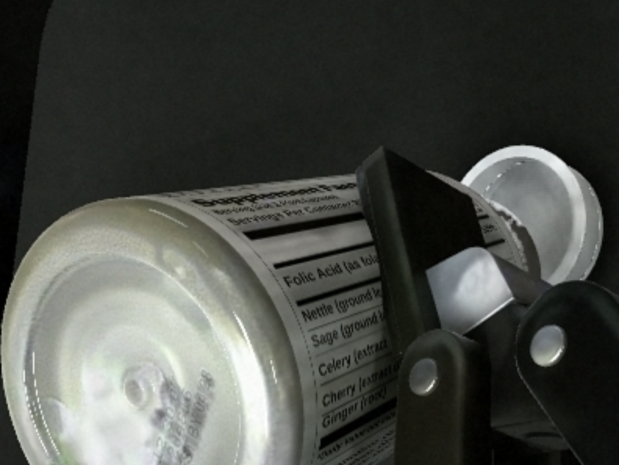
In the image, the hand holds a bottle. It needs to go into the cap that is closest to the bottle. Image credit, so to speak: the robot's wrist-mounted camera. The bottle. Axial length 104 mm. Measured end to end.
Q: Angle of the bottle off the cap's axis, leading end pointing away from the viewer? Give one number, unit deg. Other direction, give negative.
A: +13
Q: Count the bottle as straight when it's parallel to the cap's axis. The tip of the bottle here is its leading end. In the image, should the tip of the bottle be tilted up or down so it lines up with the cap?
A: down
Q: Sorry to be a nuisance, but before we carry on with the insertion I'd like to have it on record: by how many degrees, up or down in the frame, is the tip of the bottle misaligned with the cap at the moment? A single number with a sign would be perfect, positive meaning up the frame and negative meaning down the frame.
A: +13°
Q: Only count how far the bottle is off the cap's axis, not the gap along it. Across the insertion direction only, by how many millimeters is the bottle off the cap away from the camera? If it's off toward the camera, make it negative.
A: -5.5 mm
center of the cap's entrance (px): (510, 226)
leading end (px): (469, 272)
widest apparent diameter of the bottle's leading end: 154 px
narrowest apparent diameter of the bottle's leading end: 137 px
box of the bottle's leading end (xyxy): [401, 195, 541, 347]
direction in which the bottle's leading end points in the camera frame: [0.44, -0.17, 0.88]
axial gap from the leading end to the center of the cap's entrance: 20.4 mm
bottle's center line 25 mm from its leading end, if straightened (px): (399, 258)
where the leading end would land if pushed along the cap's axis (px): (516, 282)
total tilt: 18°
